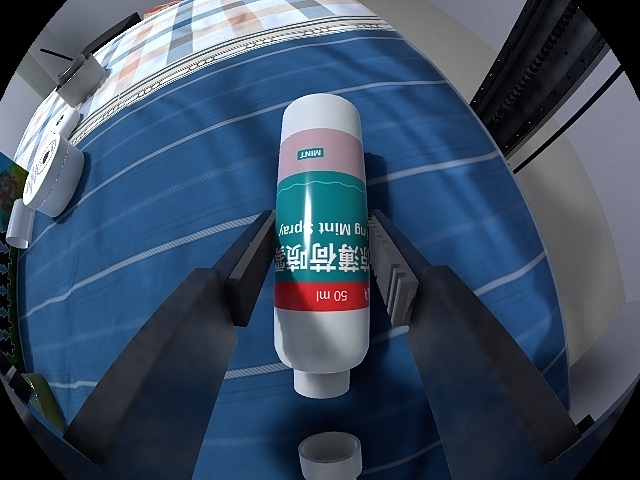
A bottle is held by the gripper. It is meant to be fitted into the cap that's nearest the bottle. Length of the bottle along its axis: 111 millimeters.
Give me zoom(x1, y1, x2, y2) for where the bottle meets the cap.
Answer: zoom(90, 100, 470, 480)
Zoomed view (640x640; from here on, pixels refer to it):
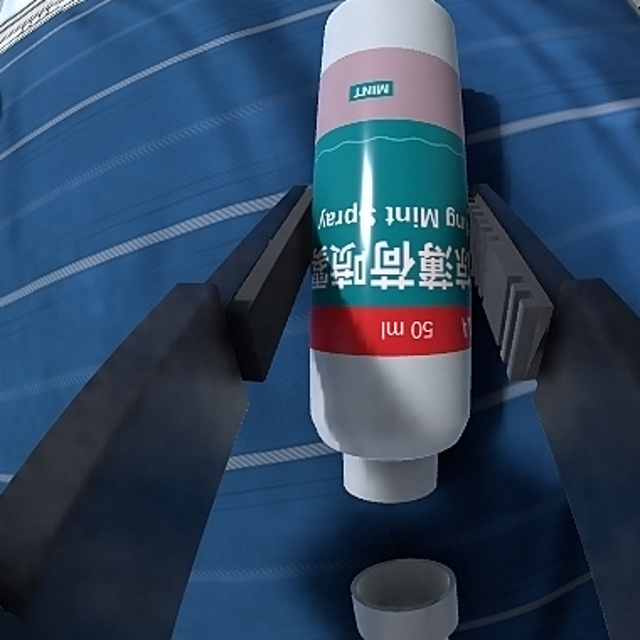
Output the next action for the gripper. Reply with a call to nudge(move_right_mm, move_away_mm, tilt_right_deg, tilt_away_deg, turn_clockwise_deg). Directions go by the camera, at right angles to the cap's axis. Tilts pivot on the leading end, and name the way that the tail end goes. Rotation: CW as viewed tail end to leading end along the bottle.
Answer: nudge(0.2, -1.7, -6, 5, 0)
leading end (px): [390, 482]
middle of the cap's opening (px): [403, 582]
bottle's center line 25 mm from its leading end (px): [390, 377]
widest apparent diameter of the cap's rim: 93 px
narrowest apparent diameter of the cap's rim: 46 px
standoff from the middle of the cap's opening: 27 mm
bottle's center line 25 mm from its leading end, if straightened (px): [379, 376]
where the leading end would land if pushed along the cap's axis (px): [401, 579]
